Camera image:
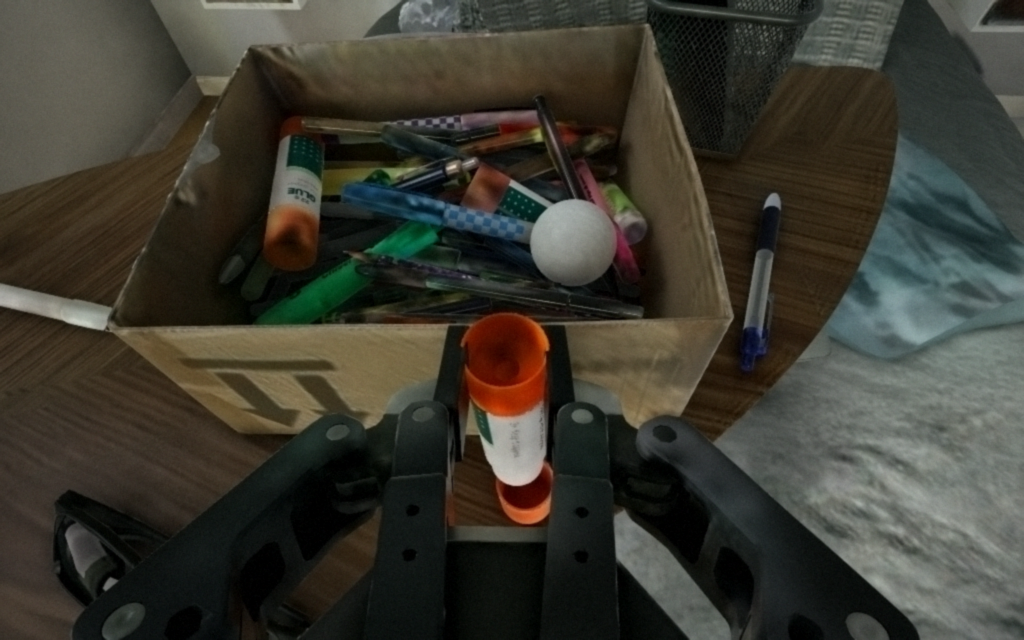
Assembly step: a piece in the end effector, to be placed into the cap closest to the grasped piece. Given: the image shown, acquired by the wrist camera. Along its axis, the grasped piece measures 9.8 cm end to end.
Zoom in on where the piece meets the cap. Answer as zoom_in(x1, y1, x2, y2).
zoom_in(400, 340, 600, 540)
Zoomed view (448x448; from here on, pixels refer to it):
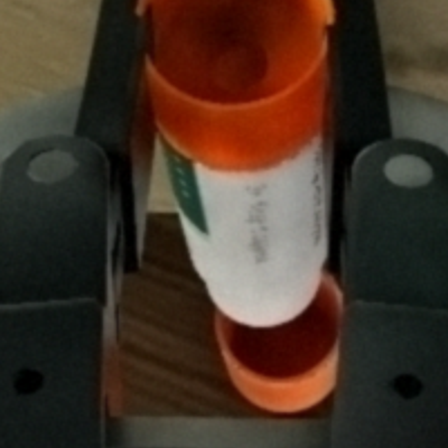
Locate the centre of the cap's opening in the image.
x=280, y=316
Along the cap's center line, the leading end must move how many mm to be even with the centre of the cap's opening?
5.1 mm
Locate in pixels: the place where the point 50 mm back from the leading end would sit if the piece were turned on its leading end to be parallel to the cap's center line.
x=246, y=164
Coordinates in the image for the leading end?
x=262, y=267
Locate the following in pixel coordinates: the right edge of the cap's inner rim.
x=340, y=307
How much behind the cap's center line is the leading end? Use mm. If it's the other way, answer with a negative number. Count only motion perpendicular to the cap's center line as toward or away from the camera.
8.6
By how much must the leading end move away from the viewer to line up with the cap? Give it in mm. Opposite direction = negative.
-8.6
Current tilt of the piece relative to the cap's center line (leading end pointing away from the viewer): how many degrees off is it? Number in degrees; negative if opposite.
1
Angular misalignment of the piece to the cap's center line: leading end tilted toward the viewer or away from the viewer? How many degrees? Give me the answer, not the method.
Away, 1°
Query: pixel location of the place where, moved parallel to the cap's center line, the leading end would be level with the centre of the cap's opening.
x=263, y=276
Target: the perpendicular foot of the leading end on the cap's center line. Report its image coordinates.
x=279, y=308
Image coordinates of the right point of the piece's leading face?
x=320, y=259
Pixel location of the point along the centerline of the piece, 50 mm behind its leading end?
x=250, y=168
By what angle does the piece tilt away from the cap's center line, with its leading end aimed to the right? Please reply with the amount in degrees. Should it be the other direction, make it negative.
-1
